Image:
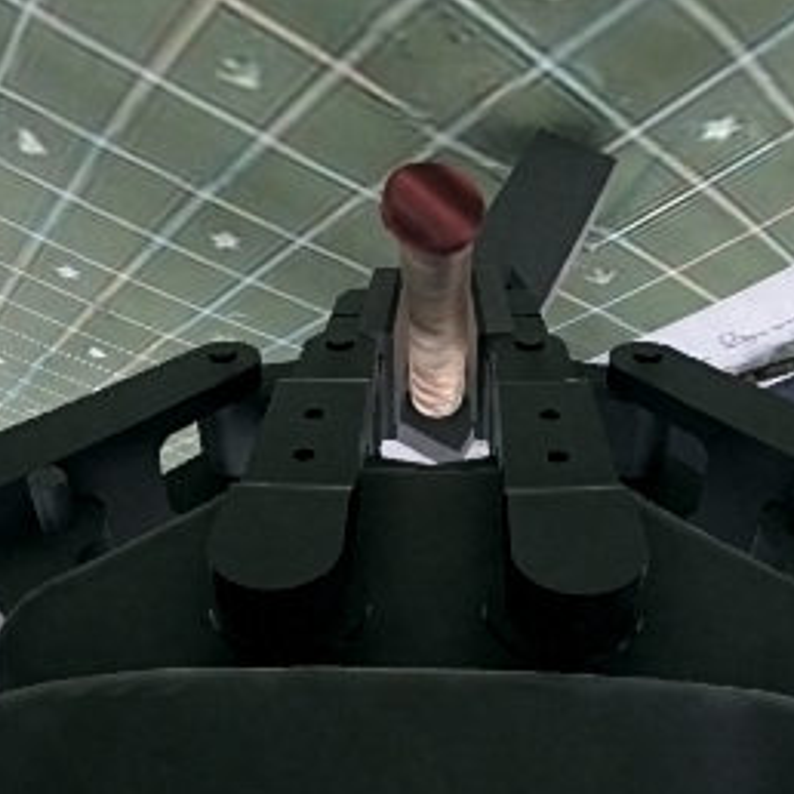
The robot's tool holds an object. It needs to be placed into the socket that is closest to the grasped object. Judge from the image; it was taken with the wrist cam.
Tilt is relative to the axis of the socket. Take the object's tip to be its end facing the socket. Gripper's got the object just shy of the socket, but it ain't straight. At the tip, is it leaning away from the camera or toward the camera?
Toward
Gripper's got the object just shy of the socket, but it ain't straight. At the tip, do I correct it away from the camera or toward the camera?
Away
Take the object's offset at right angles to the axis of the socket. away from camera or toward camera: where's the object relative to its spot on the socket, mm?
toward camera, 5.4 mm
